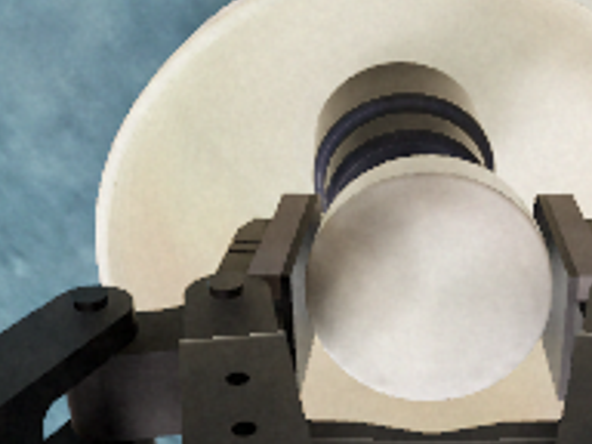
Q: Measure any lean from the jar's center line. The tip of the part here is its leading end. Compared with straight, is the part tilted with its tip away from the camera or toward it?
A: It's tilted with its tip away from the camera.
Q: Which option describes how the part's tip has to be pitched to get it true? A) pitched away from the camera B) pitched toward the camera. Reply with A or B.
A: B
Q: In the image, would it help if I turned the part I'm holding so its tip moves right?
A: No
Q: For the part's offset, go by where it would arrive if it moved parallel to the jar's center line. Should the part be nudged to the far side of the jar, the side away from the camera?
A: Yes
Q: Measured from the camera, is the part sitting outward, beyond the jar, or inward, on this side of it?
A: Inward
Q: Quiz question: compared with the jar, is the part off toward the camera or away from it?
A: Toward it
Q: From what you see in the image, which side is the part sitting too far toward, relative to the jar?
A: The right
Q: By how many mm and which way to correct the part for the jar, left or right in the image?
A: 1.5 mm left
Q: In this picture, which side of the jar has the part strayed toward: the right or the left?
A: It has strayed toward the right.
